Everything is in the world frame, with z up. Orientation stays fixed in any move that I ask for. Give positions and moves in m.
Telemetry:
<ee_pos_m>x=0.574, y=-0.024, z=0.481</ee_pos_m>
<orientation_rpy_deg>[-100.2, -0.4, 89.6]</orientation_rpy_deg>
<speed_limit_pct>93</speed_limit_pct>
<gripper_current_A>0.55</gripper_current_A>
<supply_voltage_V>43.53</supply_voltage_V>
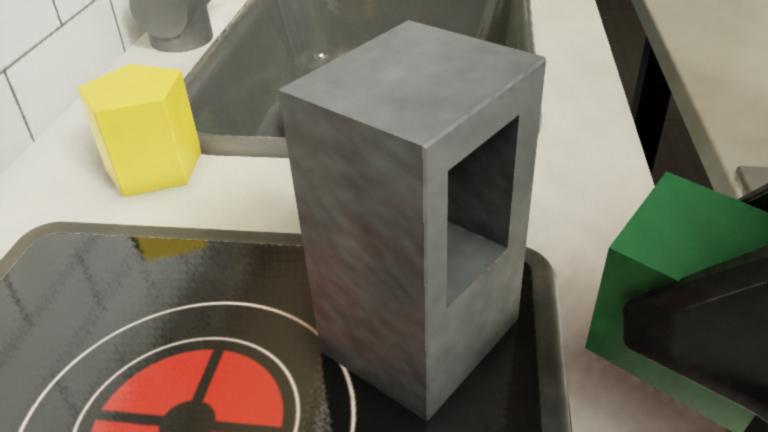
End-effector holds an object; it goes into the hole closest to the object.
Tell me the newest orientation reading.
[-100.2, -0.4, 89.6]
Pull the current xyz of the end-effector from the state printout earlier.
x=0.574, y=-0.024, z=0.481
